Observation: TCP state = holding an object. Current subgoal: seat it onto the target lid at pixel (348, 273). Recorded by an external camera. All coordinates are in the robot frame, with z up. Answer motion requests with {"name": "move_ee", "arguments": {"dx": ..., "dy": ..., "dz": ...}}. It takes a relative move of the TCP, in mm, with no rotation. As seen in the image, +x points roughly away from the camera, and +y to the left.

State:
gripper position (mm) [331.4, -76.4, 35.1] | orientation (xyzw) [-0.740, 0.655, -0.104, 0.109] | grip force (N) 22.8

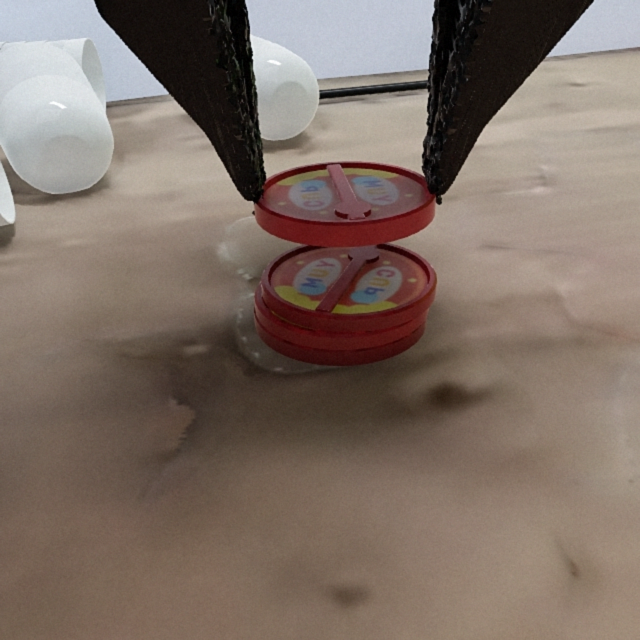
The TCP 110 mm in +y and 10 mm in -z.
{"name": "move_ee", "arguments": {"dx": 0.0, "dy": 110.0, "dz": -10.0}}
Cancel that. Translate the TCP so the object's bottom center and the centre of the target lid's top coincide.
{"name": "move_ee", "arguments": {"dx": -4.7, "dy": -1.5, "dz": -17.2}}
